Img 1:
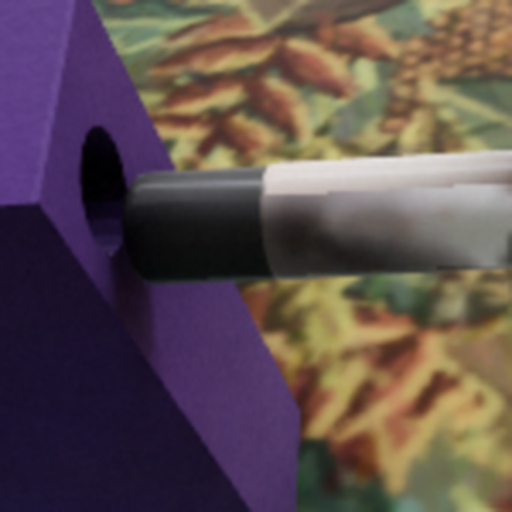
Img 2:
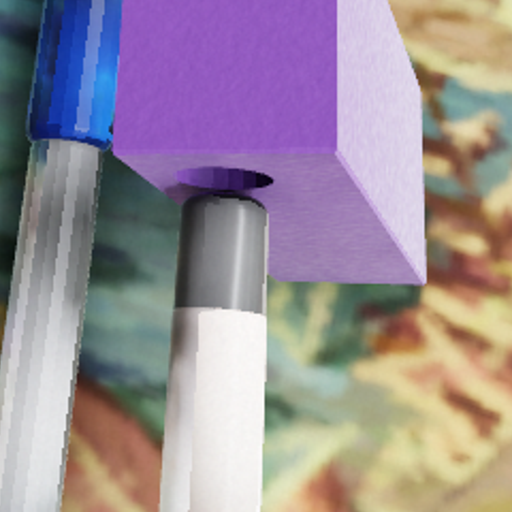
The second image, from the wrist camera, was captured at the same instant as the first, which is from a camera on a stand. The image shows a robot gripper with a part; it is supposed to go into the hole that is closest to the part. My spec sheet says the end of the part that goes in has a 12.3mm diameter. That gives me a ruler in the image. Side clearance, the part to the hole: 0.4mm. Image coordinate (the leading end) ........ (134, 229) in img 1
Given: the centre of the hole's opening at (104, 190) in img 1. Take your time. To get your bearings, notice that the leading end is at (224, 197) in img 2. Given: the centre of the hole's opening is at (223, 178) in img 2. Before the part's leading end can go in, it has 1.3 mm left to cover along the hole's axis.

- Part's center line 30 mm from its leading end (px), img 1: (416, 214)
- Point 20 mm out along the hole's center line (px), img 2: (217, 339)
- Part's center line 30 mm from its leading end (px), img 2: (213, 438)
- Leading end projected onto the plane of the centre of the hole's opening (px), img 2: (225, 188)
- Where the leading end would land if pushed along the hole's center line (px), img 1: (122, 230)
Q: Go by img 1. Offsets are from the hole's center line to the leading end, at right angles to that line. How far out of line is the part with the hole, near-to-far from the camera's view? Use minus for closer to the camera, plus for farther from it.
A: +4.0 mm
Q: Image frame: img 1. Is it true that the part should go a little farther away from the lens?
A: No
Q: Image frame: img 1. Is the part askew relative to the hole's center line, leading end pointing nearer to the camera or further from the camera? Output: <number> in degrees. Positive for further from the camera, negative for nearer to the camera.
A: 0
